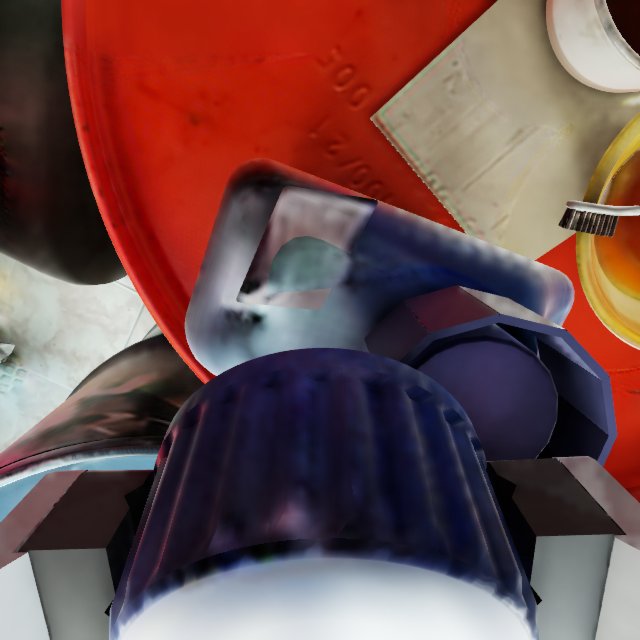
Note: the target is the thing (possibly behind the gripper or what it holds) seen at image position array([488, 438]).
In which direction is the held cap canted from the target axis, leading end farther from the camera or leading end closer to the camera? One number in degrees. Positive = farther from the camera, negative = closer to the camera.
-14
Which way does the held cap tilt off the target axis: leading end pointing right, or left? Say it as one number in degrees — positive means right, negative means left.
4
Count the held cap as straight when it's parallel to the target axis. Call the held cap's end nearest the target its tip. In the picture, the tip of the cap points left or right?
right
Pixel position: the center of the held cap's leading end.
(320, 479)
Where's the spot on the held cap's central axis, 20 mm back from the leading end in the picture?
(323, 616)
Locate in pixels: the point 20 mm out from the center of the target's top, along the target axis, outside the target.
(546, 520)
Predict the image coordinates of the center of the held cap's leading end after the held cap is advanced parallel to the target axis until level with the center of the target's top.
(320, 456)
